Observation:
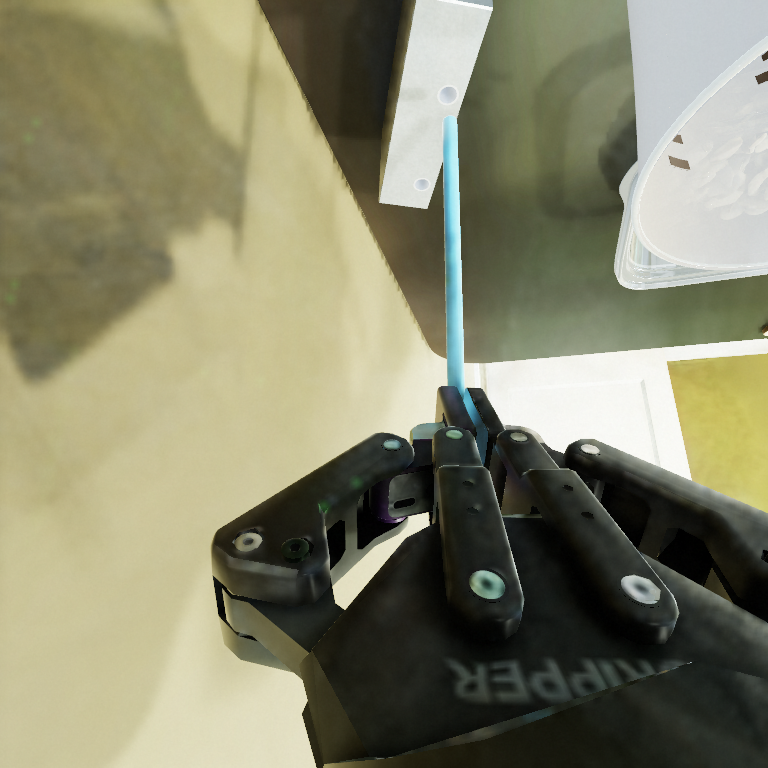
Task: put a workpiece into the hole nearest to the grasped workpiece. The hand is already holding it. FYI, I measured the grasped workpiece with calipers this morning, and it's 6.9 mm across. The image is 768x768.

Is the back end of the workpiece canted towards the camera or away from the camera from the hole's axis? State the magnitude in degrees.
6° away
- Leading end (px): x=449, y=120
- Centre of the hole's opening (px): x=448, y=95
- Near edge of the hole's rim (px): x=447, y=86
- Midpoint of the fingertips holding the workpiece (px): x=457, y=409
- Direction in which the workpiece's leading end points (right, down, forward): [0.02, -0.97, 0.25]
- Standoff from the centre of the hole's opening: 16.6 mm
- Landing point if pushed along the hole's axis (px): x=448, y=95
